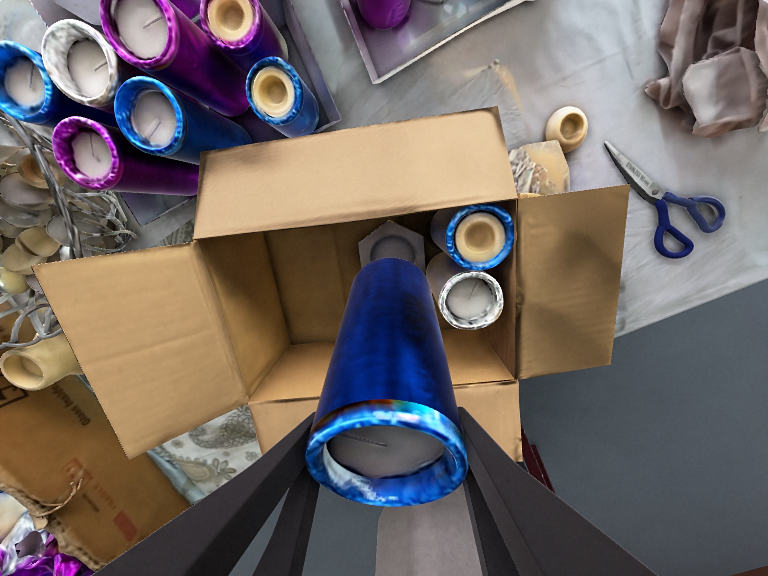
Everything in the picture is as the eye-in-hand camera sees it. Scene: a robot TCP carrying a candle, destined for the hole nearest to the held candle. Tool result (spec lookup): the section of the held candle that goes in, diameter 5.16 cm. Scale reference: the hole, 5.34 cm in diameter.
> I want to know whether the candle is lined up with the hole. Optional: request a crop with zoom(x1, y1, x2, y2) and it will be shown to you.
zoom(120, 166, 530, 576)
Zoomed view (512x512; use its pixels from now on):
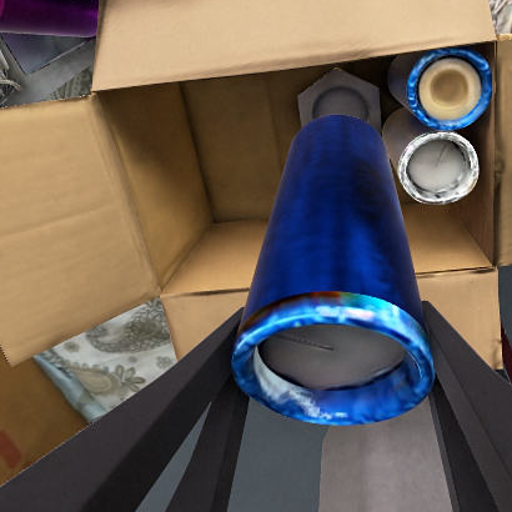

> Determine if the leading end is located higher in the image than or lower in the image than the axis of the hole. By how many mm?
higher, 0.9 mm

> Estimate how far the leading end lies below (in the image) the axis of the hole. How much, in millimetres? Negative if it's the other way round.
-0.9

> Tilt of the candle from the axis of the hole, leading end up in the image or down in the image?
up
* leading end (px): (337, 158)
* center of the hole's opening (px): (340, 115)
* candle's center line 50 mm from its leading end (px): (336, 221)
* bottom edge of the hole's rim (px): (339, 144)
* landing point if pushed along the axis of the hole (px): (339, 114)
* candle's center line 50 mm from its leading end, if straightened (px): (336, 197)
